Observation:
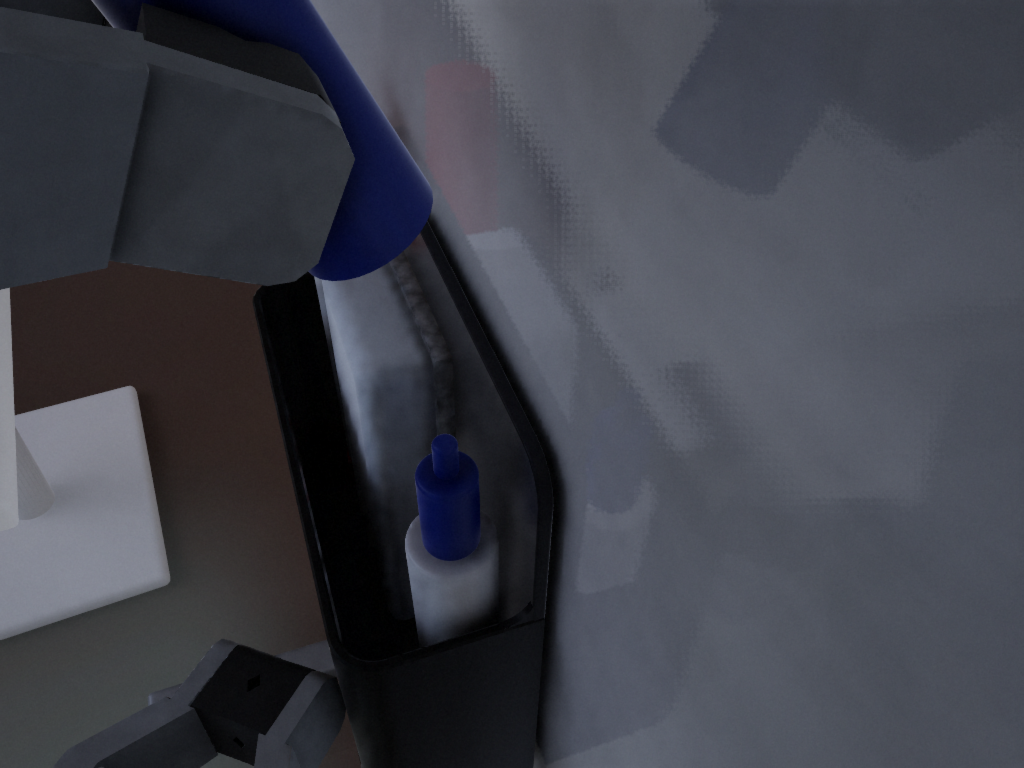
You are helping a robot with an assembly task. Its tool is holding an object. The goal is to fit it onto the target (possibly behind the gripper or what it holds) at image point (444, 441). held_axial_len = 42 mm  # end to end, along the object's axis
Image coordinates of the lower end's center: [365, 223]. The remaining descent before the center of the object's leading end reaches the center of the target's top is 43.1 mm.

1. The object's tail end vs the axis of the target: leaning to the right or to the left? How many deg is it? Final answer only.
left, 24°

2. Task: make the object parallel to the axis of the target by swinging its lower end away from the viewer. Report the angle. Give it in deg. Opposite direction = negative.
-5

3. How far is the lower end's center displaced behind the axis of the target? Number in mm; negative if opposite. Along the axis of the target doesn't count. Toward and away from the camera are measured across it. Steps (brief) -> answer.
Lower end at [365, 223], target at [444, 441]
Gap along the axis ≈ 43.1 mm
Pushed straight on, it lands at [392, 446]
Its miss has a component of 0.6 px toward the viewer
Scale that way ≈ 4.61 px/mm
Offset = 0.6 / 4.61 = 0.1 mm
Answer: -0.1
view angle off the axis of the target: 41°
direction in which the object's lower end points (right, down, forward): [0.37, 0.56, 0.74]
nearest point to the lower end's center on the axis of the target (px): [431, 218]
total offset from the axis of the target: 8.4 mm
